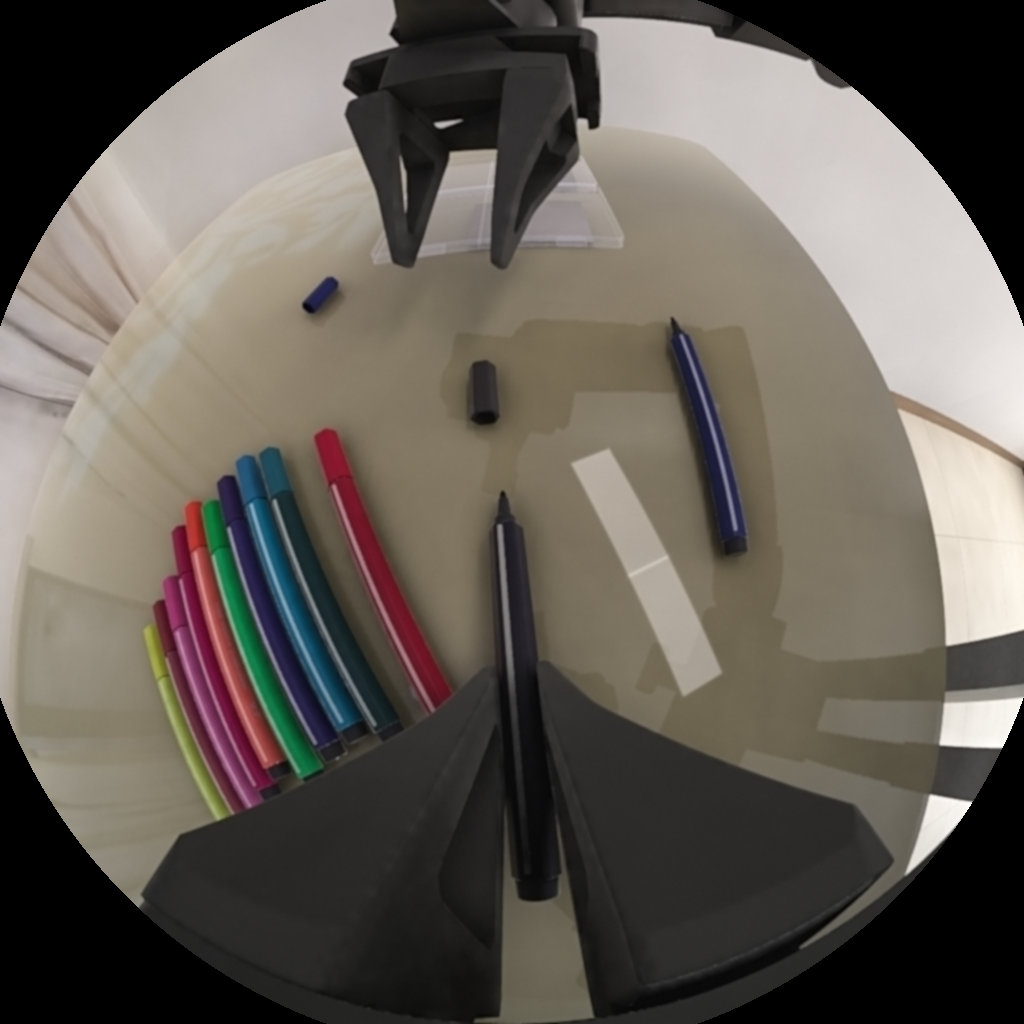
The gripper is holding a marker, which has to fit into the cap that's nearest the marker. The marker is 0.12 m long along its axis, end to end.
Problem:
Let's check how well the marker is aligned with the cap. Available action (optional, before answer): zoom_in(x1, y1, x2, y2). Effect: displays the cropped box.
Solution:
zoom_in(370, 340, 640, 610)
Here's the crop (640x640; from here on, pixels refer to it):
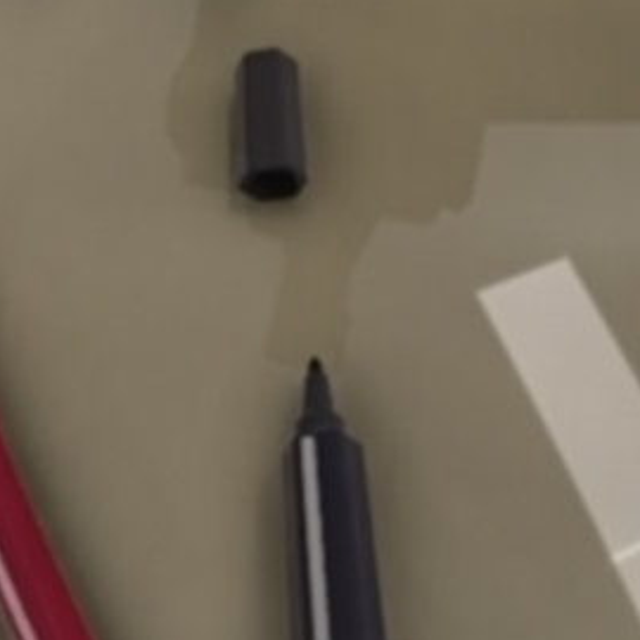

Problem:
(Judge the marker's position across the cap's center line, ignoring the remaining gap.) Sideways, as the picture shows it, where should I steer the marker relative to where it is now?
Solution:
Further left

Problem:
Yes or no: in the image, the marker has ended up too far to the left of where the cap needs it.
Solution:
No

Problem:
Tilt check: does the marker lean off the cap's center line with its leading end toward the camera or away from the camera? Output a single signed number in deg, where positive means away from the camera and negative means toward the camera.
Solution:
+20

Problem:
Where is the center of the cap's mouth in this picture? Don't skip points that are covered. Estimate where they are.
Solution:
(273, 184)

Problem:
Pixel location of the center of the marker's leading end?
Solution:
(314, 356)

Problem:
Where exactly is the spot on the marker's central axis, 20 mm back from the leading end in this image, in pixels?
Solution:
(323, 466)

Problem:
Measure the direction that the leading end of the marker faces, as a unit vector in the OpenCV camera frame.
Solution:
[-0.08, -0.75, 0.66]

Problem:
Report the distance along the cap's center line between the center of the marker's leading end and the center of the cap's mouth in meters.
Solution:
0.0310 m

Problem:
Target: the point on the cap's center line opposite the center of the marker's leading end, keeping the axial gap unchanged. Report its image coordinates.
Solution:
(285, 360)

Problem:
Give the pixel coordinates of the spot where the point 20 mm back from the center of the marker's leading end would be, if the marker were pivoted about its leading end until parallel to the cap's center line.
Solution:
(325, 489)

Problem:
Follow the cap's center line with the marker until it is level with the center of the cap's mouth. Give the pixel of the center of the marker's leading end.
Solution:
(299, 180)

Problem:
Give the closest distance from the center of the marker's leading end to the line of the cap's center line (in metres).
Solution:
0.0042 m
